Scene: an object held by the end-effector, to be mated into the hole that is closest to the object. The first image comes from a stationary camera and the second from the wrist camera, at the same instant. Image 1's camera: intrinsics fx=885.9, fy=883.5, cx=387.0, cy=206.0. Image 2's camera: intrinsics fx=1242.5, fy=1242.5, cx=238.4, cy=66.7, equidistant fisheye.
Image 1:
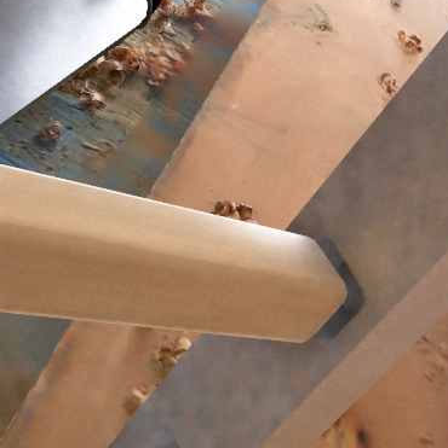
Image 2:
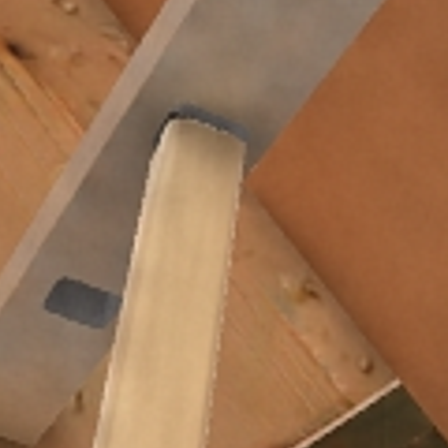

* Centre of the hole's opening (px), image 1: (324, 290)
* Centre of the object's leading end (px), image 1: (313, 290)
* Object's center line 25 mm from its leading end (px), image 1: (235, 277)
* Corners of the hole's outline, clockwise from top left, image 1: (326, 230), (369, 300), (322, 350), (282, 281)
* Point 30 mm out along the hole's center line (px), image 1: (222, 298)
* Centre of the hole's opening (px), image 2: (200, 139)
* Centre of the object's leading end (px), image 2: (198, 149)
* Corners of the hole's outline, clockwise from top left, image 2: (179, 99), (255, 131), (220, 177), (146, 147)
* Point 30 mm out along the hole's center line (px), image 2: (187, 234)
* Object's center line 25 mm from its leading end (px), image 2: (187, 214)
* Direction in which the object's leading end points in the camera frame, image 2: [0.07, -0.53, 0.85]
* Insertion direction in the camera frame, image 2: [0.08, -0.67, 0.74]
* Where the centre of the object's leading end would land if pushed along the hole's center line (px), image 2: (200, 138)
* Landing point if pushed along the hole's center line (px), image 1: (324, 289)

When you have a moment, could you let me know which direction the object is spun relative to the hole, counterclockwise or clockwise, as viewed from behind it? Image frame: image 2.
Counterclockwise

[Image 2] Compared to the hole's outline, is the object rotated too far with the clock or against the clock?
against

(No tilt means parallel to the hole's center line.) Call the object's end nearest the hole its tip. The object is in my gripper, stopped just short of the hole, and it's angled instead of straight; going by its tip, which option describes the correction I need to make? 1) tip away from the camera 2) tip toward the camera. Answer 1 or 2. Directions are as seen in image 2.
2

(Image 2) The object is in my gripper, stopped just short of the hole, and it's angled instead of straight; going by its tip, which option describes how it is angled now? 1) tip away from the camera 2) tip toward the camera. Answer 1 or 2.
1

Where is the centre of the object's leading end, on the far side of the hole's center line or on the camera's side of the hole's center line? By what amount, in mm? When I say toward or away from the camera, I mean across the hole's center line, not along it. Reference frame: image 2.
0.2 mm to the camera's side
